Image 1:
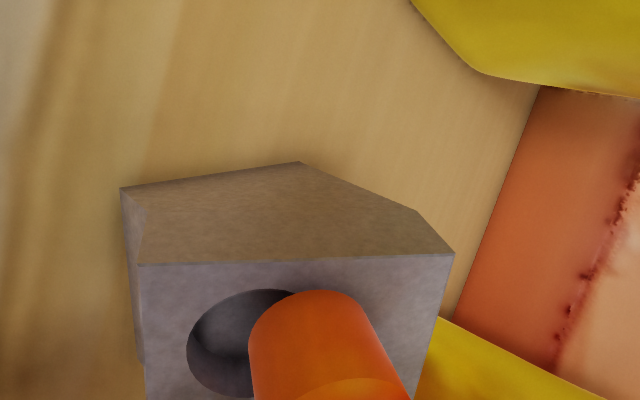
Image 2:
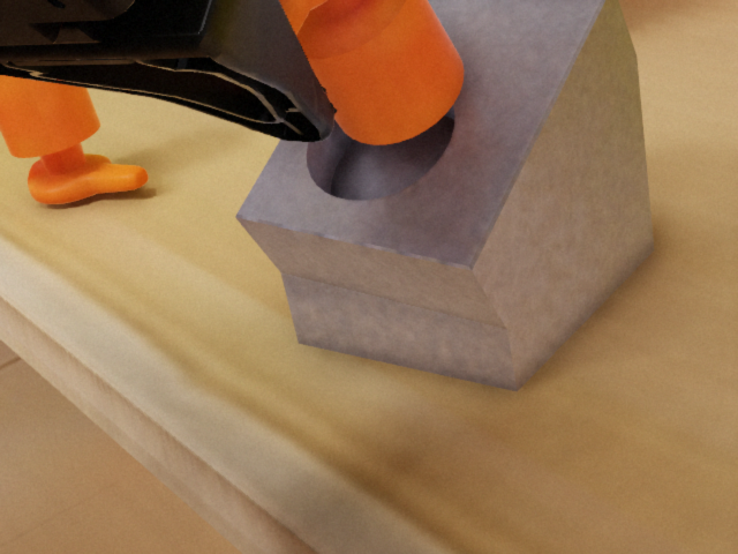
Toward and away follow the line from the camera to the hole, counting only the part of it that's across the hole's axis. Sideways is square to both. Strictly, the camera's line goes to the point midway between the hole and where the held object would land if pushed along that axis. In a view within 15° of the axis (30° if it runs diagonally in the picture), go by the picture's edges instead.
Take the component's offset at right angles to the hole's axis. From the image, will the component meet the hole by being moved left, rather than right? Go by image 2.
Yes
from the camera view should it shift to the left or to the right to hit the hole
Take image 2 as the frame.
to the left
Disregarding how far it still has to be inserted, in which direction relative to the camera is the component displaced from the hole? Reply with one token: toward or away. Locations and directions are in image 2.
away
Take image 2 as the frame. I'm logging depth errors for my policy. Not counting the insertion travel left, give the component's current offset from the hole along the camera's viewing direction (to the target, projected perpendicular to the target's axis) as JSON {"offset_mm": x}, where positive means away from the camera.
{"offset_mm": 9.9}
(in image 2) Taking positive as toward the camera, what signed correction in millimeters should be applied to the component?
+9.9 mm
